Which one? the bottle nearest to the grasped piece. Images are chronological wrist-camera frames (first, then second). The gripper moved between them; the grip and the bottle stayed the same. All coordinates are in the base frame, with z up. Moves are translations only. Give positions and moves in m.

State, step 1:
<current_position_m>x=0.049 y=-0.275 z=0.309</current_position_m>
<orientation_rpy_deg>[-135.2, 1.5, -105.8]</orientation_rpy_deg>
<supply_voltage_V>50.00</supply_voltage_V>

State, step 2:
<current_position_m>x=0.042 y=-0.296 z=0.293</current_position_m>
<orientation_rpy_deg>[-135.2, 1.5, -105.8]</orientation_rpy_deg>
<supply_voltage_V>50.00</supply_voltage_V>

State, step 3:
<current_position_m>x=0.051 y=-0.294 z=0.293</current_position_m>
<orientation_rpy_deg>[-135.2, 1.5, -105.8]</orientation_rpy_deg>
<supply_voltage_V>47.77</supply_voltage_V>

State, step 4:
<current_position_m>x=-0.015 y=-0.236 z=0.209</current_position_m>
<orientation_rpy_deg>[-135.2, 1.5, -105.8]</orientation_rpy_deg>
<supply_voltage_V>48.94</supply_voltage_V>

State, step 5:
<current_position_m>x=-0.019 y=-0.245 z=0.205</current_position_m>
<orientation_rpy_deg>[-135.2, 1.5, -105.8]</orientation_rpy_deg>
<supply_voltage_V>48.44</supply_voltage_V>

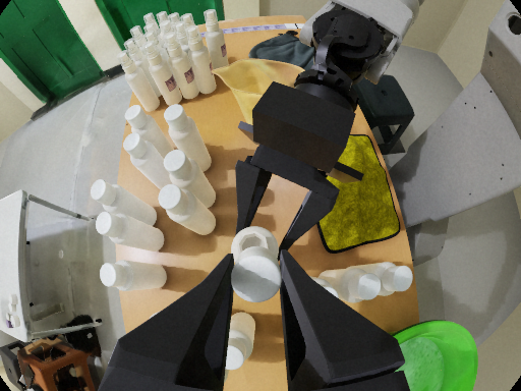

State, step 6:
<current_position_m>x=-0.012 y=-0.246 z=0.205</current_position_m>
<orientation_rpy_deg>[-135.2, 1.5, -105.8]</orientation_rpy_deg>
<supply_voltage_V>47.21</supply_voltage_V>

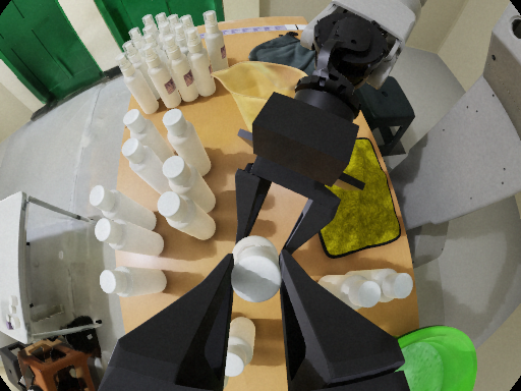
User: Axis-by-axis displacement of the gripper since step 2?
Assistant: x=-0.054 y=0.050 z=-0.088

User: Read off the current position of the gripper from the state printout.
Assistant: x=-0.012 y=-0.246 z=0.205
